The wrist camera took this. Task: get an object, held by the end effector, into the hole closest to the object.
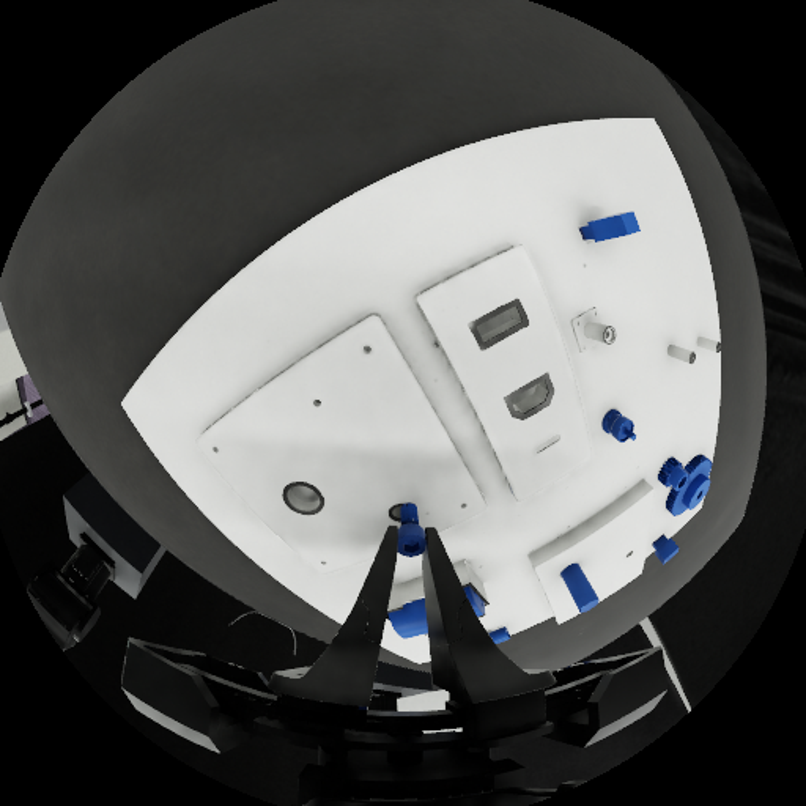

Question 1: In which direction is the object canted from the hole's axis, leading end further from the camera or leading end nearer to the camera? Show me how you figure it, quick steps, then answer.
If it were straight, the object would be seen about 42° from end-on
It's seen about 34° from end-on
Its tail end leans 42 - 34 = 8° nearer to the camera, so its leading end points further from the camera
=> further
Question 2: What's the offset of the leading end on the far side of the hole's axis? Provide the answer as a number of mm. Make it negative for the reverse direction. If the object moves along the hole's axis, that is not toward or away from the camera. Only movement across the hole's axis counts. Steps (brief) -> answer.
Leading end at (408, 508), hole at (400, 513)
Gap along the axis ≈ 0.8 mm
Pushed straight in, it lands at (408, 507)
Its miss has a component of 4.7 px nearer to the camera
Scale that way ≈ 1.46 px/mm
Offset = 4.7 / 1.46 = 3.2 mm
=> -3.2
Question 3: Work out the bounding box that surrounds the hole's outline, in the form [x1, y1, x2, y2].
[392, 506, 409, 519]
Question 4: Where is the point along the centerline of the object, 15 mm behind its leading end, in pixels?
(410, 526)
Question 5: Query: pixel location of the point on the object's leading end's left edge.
(400, 509)
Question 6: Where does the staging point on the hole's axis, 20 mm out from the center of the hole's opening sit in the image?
(403, 542)
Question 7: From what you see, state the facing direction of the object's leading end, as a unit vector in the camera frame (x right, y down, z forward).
[-0.03, -0.23, 0.97]
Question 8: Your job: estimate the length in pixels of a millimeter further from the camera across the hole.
1.4
